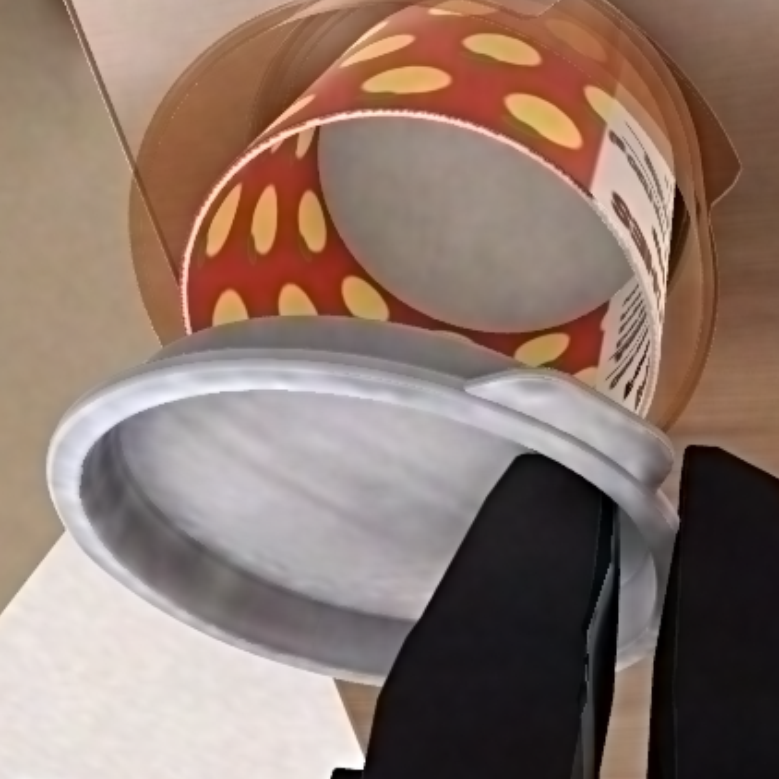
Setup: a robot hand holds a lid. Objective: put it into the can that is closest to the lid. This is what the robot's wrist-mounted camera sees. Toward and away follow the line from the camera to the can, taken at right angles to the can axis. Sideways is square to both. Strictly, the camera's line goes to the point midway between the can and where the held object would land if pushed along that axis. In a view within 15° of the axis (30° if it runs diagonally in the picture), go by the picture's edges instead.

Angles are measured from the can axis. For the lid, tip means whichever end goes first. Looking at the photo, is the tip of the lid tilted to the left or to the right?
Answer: To the left.
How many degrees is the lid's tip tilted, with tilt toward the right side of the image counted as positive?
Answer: -8°
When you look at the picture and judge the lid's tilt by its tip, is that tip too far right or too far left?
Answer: The tip is too far left.
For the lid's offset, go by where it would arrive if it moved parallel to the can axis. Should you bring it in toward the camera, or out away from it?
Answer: In toward the camera
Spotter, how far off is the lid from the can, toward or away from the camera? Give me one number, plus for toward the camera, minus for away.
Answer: -2.5 mm
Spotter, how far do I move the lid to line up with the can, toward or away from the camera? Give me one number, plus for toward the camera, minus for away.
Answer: +2.5 mm
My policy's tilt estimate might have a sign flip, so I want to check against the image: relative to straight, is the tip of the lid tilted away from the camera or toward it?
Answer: The tip is tilted toward the camera.
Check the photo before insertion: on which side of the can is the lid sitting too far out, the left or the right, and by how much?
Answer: The right, 4.4 mm
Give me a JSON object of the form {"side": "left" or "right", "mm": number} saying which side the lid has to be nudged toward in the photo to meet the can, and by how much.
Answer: {"side": "left", "mm": 4.4}
